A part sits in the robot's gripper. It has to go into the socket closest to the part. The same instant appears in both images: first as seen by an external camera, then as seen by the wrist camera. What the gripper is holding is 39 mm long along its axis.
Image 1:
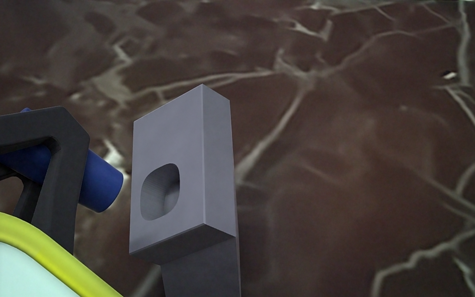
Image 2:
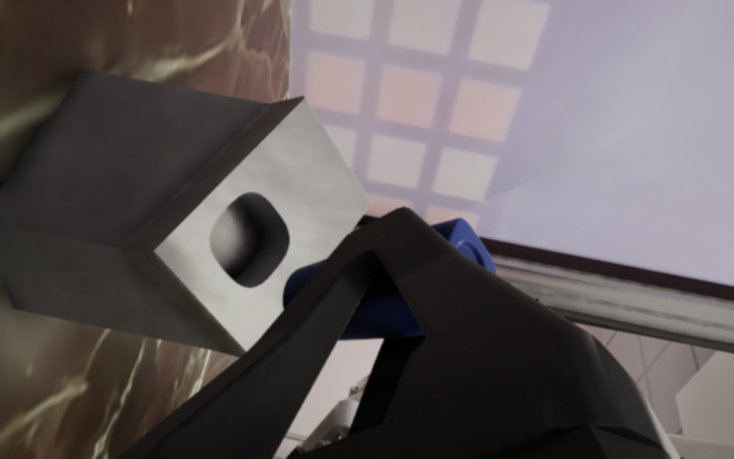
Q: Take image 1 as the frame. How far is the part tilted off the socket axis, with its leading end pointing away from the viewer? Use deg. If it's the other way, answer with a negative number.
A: -12
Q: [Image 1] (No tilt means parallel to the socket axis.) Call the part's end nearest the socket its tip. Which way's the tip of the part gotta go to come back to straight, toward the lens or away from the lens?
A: Away
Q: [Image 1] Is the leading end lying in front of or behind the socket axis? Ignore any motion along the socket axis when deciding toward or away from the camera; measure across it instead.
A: In front
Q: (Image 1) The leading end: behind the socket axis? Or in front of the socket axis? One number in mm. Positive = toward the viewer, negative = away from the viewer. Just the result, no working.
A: 11.8
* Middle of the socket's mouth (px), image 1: (159, 191)
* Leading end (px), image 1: (109, 192)
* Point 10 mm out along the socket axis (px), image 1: (140, 183)
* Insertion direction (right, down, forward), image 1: [0.65, 0.36, 0.67]
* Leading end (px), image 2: (309, 304)
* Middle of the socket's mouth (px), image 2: (251, 240)
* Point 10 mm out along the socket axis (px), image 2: (275, 240)
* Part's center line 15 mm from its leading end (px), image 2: (363, 293)
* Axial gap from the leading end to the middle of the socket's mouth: 29.0 mm
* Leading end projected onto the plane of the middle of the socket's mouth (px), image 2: (233, 292)
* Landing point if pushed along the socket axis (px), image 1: (170, 217)
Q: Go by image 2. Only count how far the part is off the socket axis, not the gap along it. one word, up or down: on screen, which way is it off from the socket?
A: down
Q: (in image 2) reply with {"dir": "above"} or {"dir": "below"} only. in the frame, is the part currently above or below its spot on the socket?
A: {"dir": "below"}
